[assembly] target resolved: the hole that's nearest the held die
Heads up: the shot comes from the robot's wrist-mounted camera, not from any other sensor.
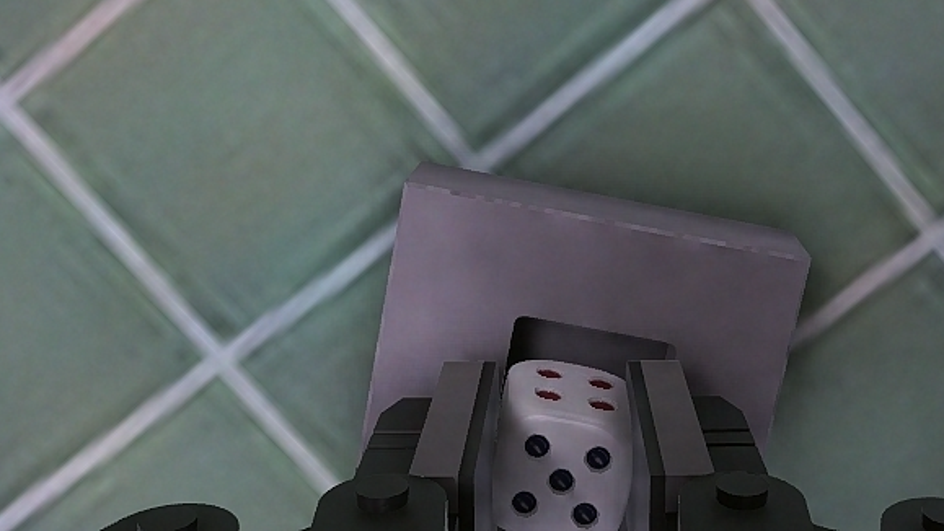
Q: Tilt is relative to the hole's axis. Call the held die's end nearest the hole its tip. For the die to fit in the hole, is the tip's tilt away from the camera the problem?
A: No
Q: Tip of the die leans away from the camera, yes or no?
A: No
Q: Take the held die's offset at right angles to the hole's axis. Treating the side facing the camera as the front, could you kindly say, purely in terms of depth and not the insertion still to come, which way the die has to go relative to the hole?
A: Toward the front
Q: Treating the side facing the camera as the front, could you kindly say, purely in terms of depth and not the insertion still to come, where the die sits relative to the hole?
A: Behind it
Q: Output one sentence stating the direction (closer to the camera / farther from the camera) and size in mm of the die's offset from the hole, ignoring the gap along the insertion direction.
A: The die is 2 mm farther from the camera.
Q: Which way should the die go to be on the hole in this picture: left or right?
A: right
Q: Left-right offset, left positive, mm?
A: 3 mm
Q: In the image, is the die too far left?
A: Yes
